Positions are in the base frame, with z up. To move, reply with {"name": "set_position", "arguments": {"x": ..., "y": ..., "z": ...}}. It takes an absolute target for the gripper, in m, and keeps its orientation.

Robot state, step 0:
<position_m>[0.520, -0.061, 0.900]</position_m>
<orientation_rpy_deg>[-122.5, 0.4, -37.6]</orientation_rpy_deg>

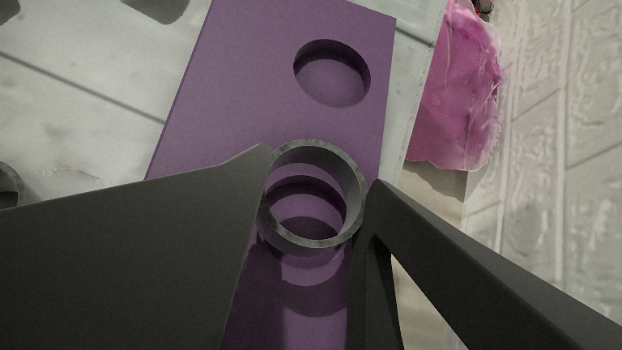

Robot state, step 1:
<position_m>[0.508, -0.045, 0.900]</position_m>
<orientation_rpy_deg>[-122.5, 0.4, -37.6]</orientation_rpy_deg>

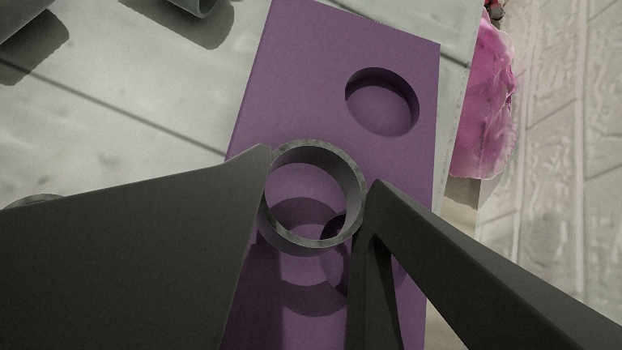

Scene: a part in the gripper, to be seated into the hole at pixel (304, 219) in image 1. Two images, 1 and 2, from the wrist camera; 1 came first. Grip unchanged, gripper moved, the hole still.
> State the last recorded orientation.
[-122.5, 0.4, -37.6]
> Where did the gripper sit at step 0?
[0.520, -0.061, 0.900]
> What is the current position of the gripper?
[0.508, -0.045, 0.900]
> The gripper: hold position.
{"name": "set_position", "arguments": {"x": 0.508, "y": -0.045, "z": 0.900}}
